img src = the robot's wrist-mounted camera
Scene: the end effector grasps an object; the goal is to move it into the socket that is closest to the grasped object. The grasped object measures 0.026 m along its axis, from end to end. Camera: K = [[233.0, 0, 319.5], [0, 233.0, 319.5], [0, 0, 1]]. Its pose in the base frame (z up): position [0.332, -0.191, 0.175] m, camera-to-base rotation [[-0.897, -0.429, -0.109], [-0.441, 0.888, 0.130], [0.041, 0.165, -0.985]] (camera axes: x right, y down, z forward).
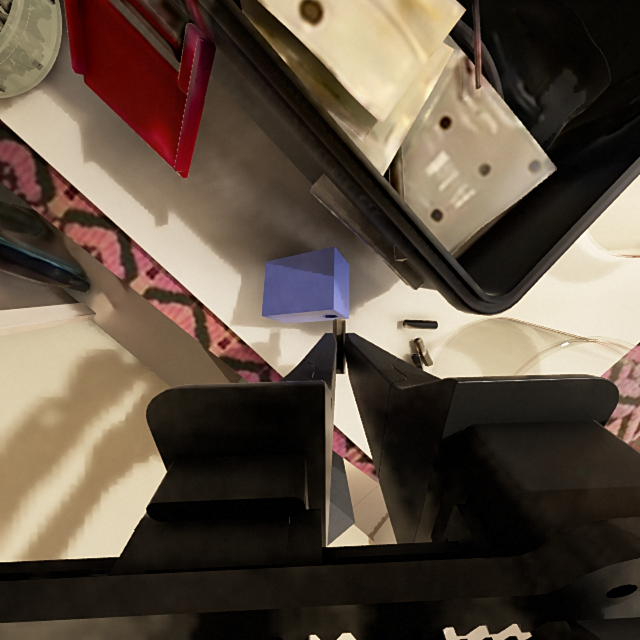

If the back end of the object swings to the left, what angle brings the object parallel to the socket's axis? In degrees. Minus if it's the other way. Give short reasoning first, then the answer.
Leading end at [339, 319]
20 mm back along its center line: [339, 361]
If it were straight, that would be at [338, 361]
The difference has a component of 0.4 px to the right
At about 2.11 px/mm, that's 0.4 / 2.11 = 0.2 mm
Its back end leans asin(0.2 / 20) = 1° that way, so its leading end points to the left
Final answer: 1
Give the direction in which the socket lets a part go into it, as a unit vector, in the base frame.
[0.37, -0.85, -0.37]
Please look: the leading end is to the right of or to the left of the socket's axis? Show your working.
Leading end at [339, 319], socket at [330, 316]
Gap along the axis ≈ 2.6 mm
Pushed straight in, it lands at [339, 314]
Its miss has a component of 9.3 px to the right
Scale that way ≈ 1.99 px/mm
Offset = 9.3 / 1.99 = 4.7 mm
Final answer: right
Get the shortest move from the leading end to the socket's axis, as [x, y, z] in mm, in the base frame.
[3.1, 3.3, -4.5]
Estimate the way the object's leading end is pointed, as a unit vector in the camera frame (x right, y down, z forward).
[0.02, -0.98, 0.18]
